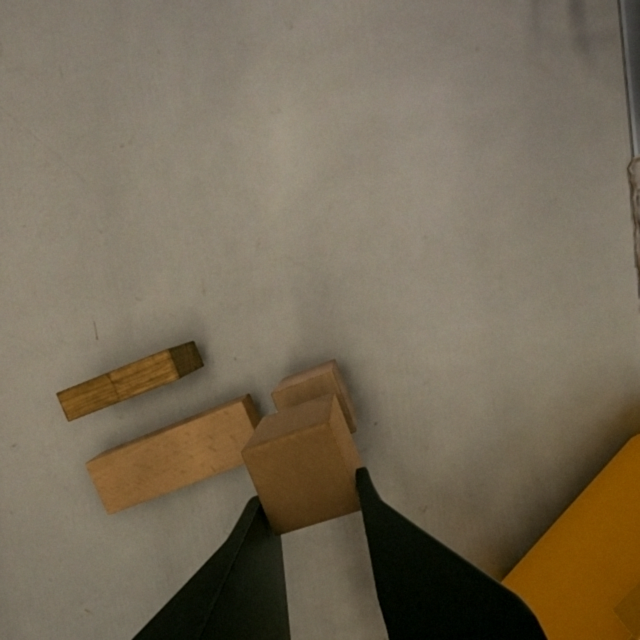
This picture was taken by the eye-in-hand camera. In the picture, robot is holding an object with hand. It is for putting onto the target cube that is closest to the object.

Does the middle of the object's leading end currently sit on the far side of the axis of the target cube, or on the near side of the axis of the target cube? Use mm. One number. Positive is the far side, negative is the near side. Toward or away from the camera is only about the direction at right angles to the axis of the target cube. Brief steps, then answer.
Leading end at (312, 439), target cube at (313, 413)
Gap along the axis ≈ 23.2 mm
Pushed straight on, it lands at (317, 419)
Its miss has a component of 5.0 px to the far side
Scale that way ≈ 2.2 px/mm
Offset = 5.0 / 2.2 = 2.3 mm
So: 2.3
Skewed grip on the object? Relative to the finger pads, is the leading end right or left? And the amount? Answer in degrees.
4° right
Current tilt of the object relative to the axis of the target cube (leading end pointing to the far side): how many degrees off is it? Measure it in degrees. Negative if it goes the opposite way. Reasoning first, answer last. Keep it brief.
If it were straight, the object would be seen about 22° from end-on
It's seen about 24° from end-on
Its back end leans 24 - 22 = 2° to the far side, so its leading end points to the near side
So: -2
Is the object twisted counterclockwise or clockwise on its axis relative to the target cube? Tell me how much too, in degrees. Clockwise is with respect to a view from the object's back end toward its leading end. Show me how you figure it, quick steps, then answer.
Across its leading end, its midline runs from (276, 451) to (348, 427)
Matched to the target cube, that would run from (276, 452) to (348, 427)
So it's rolled about 1° clockwise
So: 1° clockwise
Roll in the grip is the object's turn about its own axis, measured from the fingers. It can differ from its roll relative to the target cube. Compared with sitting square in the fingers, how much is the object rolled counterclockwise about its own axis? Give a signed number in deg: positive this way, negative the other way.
3
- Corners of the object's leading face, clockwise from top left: (262, 416), (334, 391), (362, 463), (290, 486)
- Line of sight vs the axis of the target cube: 19°
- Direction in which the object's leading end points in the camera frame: [0.09, -0.11, 0.99]
